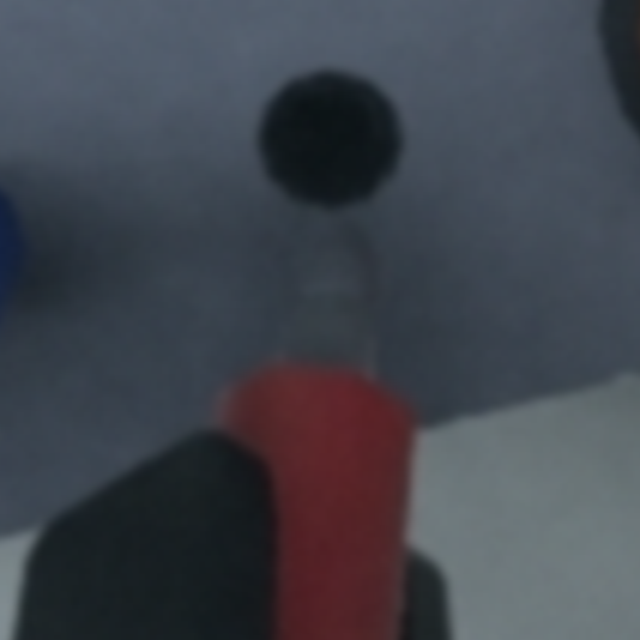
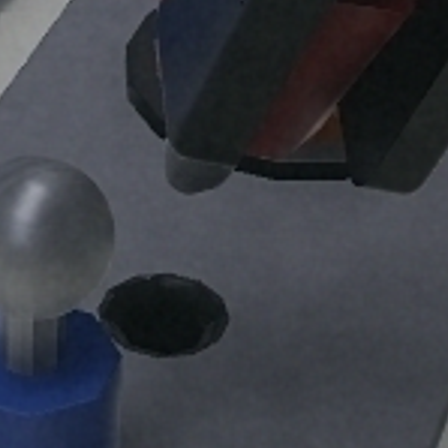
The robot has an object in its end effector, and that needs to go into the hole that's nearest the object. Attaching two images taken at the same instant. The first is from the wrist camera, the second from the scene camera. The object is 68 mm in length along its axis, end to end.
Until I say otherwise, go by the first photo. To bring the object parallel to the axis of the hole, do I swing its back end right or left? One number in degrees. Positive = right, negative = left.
5

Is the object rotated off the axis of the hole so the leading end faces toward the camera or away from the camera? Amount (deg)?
toward, 28 degrees

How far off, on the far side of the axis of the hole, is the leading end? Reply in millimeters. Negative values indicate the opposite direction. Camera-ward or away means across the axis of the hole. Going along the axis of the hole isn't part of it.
1
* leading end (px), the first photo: (343, 233)
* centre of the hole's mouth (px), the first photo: (330, 139)
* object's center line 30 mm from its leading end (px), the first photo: (297, 570)
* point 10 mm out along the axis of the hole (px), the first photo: (327, 182)
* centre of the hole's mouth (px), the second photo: (163, 314)
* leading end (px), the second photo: (184, 176)
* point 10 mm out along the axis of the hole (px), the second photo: (167, 247)
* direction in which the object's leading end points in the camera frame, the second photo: [-0.34, 0.48, 0.81]
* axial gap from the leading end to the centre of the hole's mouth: 19 mm
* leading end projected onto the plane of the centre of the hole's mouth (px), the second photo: (175, 309)
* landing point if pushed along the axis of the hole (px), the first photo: (346, 145)

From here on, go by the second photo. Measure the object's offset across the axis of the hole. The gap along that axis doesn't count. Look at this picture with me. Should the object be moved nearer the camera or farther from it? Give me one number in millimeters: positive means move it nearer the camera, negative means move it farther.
+1 mm

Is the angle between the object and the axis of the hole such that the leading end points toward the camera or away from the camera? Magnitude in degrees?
away, 21 degrees

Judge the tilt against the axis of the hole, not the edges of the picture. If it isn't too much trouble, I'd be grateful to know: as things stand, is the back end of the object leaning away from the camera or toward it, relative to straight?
Toward
